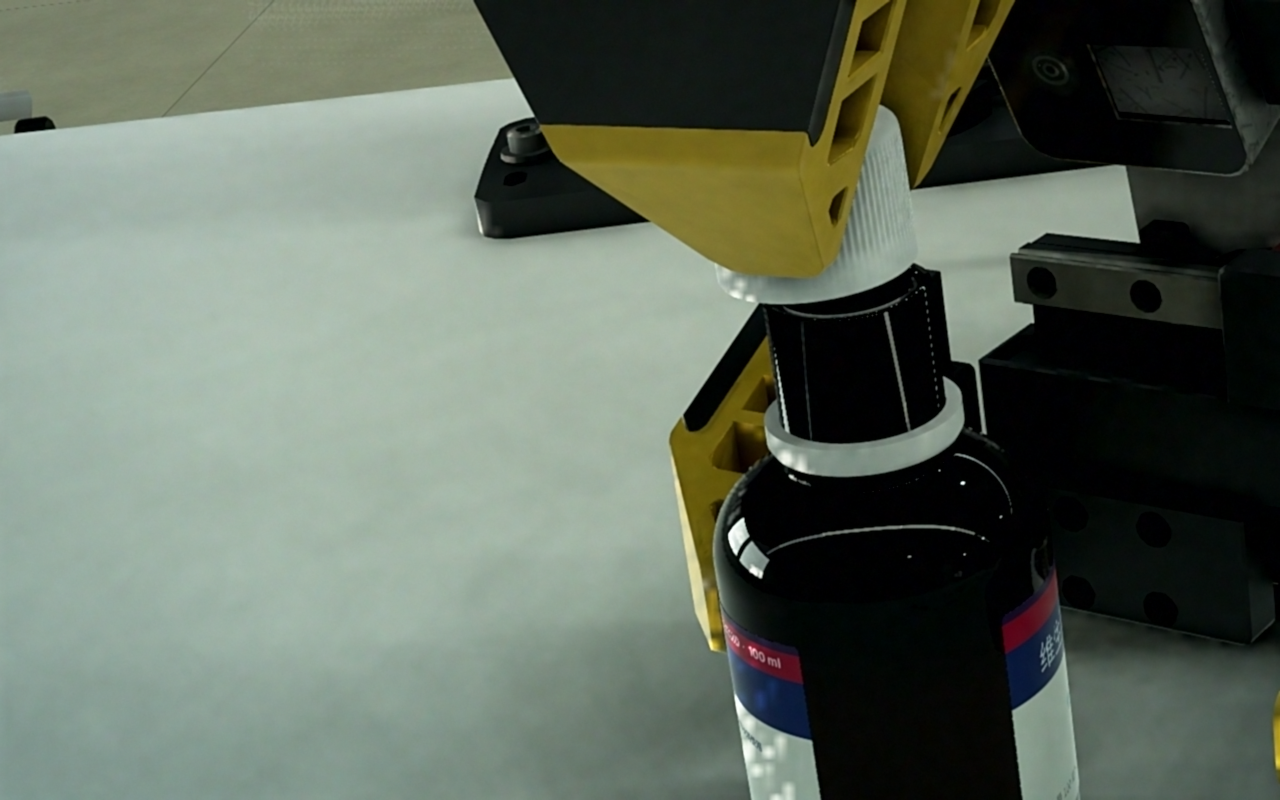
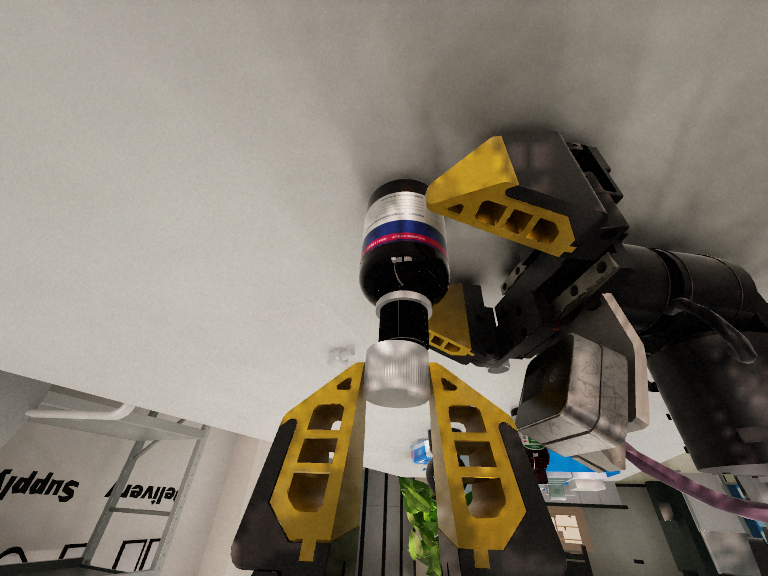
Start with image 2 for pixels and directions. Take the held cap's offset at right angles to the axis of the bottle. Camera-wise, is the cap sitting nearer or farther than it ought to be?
nearer
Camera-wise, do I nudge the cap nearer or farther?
farther
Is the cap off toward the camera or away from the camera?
toward the camera
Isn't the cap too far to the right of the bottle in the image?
No
